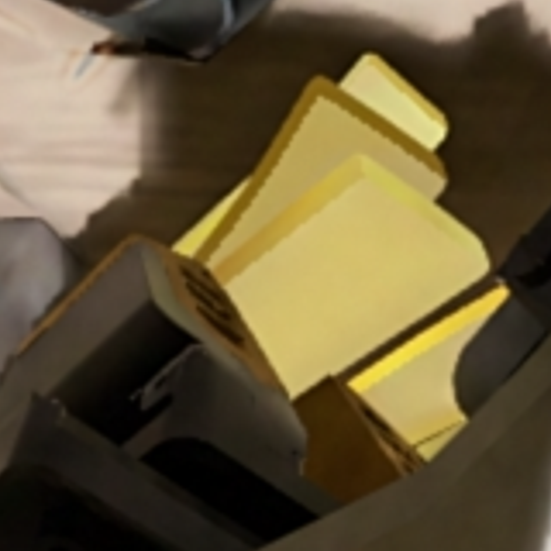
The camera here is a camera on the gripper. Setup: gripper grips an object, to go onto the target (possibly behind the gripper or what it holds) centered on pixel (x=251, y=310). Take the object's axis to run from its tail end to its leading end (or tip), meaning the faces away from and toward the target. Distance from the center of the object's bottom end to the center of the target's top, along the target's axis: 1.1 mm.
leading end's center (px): (250, 324)
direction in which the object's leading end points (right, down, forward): [0.11, -0.67, 0.74]
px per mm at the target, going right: 4.8
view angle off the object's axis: 39°
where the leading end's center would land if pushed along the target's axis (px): (250, 321)
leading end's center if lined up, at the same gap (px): (250, 314)
